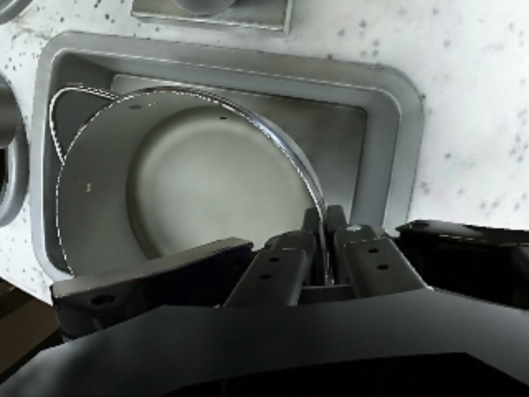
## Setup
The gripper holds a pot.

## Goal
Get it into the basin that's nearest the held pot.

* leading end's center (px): [219, 208]
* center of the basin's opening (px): [184, 202]
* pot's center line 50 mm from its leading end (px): [182, 238]
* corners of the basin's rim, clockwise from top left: [53, 48], [402, 93], [353, 344], [46, 262]
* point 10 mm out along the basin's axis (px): [178, 206]
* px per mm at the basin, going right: 1.6
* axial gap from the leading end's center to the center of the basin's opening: 4.9 mm
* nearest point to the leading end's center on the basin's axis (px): [181, 204]
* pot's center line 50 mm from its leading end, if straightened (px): [187, 240]
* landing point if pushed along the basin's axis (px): [221, 206]

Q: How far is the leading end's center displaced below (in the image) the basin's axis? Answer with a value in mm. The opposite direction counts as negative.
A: +0.8

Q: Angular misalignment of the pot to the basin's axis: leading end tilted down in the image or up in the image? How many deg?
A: down, 1°
